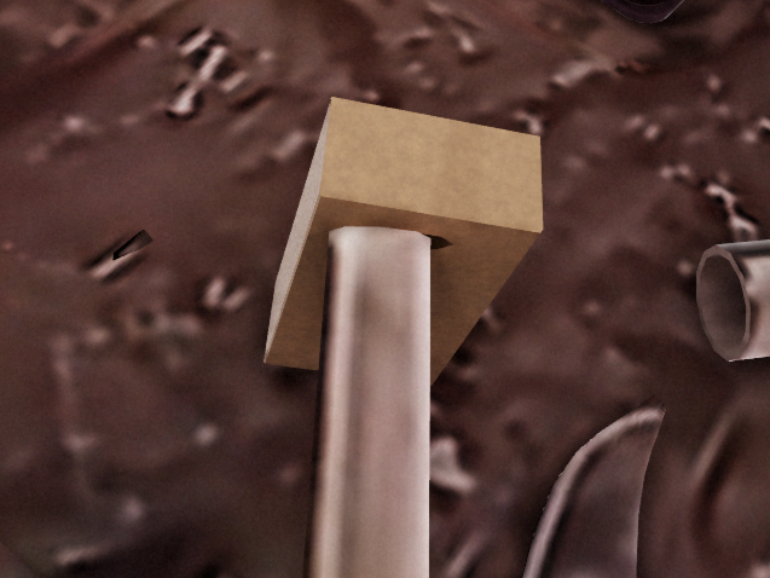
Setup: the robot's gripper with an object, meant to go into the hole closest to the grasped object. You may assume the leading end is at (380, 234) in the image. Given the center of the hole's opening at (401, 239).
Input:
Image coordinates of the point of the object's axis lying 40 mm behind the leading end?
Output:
(367, 540)
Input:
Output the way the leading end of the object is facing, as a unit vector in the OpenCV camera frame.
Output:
[-0.02, -0.79, 0.61]
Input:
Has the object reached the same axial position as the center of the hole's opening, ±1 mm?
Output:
Yes
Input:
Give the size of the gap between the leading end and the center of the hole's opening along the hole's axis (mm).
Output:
0.6 mm
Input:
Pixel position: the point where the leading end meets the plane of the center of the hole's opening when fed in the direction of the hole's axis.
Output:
(380, 230)
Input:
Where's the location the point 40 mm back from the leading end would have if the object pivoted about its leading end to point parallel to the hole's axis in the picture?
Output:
(355, 541)
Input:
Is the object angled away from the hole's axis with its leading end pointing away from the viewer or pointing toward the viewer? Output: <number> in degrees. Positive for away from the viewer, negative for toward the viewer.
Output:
+1
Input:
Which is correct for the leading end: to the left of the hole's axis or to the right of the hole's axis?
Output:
Left
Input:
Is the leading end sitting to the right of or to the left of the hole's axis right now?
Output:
Left
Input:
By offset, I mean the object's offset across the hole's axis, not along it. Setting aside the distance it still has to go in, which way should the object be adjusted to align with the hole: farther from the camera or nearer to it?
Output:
Farther
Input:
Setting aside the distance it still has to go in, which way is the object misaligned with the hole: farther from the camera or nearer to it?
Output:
Nearer
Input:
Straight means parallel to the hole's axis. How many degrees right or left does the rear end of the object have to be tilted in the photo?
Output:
2° left.
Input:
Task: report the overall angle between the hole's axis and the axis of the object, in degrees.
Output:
2°
